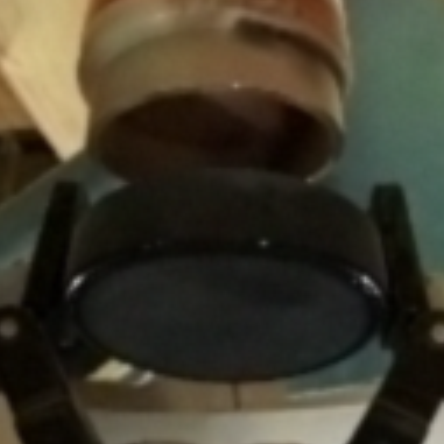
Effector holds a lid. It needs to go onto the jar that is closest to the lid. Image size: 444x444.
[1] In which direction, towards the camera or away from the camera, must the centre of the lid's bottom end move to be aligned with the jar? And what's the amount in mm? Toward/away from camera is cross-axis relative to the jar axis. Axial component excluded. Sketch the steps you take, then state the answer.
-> Leading end at (226, 265), jar at (215, 156)
Gap along the axis ≈ 28.0 mm
Pushed straight on, it lands at (224, 162)
Its miss has a component of 6.3 px away from the camera
Scale that way ≈ 1.72 px/mm
Offset = 6.3 / 1.72 = 3.7 mm
Final answer: 3.7 mm towards
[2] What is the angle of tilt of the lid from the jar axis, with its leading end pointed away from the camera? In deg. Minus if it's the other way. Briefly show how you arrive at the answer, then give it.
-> If it were straight, the lid would be seen about 73° from end-on
It's seen about 59° from end-on
Its rear end leans 73 - 59 = 14° towards the camera, so its leading end points away from the camera
Final answer: 14
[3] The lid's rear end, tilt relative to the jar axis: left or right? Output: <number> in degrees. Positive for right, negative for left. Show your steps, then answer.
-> Leading end at (226, 265)
10 mm back along its center line: (225, 301)
If it were straight, that would be at (227, 305)
The difference has a component of 1.6 px left
At about 4.34 px/mm, that's 1.6 / 4.34 = 0.4 mm
Its rear end leans asin(0.4 / 10) = 2° that way, so its leading end points right
Final answer: -2
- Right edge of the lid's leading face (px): (379, 262)
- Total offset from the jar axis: 4.4 mm
